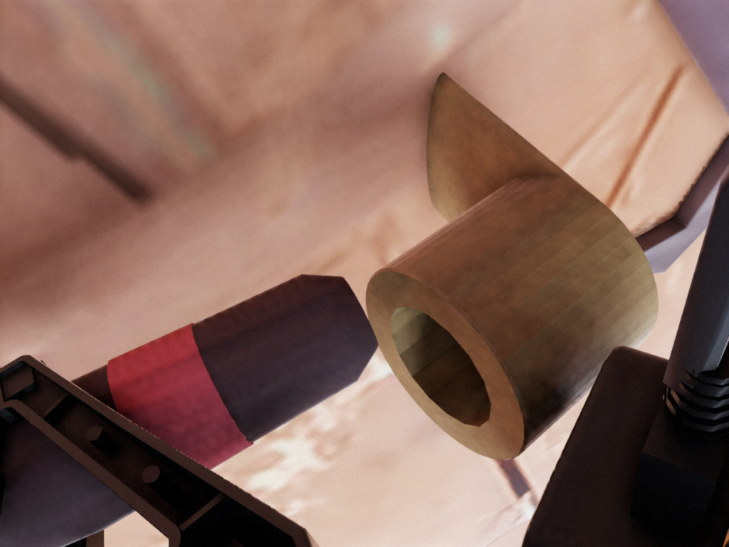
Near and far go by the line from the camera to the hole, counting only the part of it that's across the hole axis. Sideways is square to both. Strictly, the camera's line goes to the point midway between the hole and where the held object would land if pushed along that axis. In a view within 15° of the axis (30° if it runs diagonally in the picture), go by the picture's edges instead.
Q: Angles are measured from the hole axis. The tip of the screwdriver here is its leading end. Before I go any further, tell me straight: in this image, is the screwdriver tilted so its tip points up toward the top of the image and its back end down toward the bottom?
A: No
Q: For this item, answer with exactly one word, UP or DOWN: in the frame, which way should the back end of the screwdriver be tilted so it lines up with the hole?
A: DOWN
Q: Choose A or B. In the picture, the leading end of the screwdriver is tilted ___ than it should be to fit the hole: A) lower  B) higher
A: A
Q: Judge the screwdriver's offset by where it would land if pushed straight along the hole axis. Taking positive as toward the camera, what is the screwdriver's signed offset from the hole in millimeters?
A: -2 mm
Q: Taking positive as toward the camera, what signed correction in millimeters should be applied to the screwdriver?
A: +2 mm
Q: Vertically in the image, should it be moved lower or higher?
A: Lower
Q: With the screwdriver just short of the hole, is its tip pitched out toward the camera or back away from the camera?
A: Out toward the camera
